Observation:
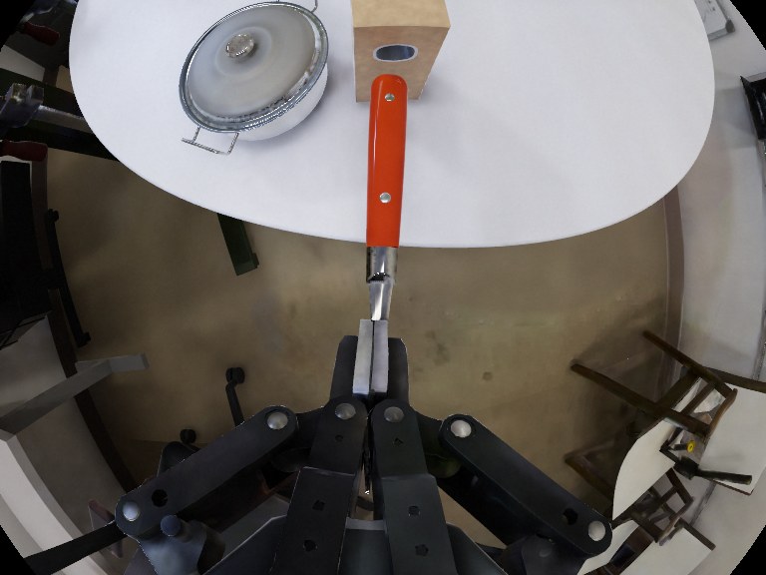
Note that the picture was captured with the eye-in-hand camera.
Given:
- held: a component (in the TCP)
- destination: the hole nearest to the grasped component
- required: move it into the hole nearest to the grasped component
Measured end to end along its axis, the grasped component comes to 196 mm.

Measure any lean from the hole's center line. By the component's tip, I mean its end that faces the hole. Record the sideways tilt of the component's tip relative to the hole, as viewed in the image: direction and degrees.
Right, 7°
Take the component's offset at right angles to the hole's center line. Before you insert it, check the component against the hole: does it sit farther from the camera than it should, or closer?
Farther
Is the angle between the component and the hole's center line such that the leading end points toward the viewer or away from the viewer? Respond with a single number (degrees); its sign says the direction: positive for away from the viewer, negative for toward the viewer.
+11
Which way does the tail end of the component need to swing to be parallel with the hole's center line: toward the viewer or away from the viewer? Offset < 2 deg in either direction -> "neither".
away
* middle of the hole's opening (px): (395, 53)
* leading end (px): (389, 76)
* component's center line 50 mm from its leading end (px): (386, 163)
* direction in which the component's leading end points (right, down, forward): [0.04, -1.00, 0.01]
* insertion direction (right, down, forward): [-0.09, -0.98, -0.17]
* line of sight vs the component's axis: 50 deg
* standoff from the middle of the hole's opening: 11.7 mm
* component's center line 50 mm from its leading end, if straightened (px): (400, 169)
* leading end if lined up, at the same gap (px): (397, 71)
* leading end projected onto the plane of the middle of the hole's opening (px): (387, 58)
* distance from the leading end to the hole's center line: 5.9 mm
